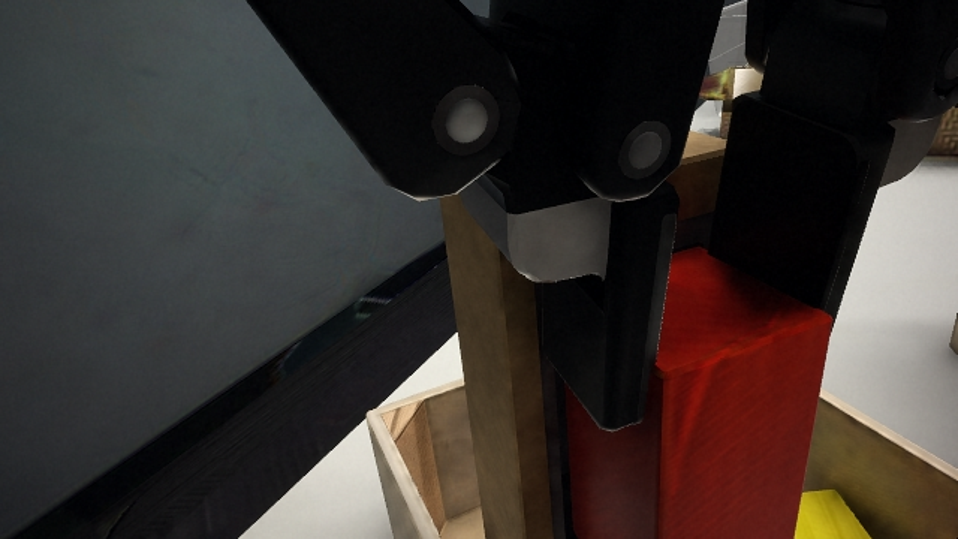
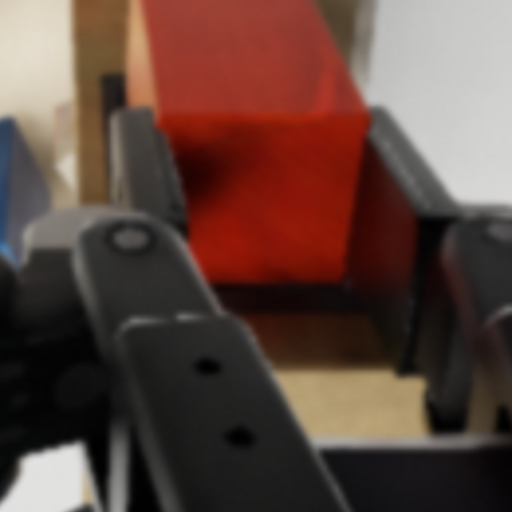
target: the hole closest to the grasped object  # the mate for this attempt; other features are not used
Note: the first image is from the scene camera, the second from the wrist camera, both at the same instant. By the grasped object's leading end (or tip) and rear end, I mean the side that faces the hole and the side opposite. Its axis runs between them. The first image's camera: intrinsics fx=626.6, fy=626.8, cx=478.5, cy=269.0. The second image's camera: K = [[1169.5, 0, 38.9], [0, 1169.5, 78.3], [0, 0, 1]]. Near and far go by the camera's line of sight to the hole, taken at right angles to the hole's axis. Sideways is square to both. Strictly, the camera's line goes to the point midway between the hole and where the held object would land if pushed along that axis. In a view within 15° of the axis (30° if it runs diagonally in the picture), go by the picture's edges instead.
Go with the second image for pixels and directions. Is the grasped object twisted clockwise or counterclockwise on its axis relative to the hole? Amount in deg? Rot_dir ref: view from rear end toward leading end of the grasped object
Counterclockwise, 0.4°
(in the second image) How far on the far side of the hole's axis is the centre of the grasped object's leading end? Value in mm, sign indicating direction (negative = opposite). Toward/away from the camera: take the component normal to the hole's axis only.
-2
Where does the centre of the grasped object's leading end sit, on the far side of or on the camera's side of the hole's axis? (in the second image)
Camera's side
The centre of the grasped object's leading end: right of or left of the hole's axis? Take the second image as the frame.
Right
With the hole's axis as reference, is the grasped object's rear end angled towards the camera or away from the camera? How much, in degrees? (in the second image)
Away, 1.1°
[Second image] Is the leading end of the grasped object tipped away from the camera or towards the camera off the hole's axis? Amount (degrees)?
Towards, 1.1°
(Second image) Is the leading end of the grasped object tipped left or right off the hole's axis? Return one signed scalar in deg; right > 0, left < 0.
-1.2
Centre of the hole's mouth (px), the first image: (629, 402)
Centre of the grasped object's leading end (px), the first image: (629, 396)
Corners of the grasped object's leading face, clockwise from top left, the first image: (556, 284), (699, 243), (685, 481), (569, 529)
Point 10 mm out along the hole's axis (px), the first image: (662, 432)
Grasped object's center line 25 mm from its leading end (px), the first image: (720, 485)
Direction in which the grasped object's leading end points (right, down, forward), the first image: [-0.36, -0.38, 0.85]
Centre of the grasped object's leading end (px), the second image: (222, 177)
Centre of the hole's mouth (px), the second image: (217, 174)
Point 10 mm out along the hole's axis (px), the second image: (220, 123)
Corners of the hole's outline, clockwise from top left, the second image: (115, 86), (282, 84), (351, 289), (133, 292)
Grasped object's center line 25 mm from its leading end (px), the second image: (234, 42)
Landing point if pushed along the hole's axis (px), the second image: (221, 181)
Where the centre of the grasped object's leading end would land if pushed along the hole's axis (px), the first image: (627, 394)
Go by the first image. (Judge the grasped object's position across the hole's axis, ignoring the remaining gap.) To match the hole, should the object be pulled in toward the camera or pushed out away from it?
Pushed out
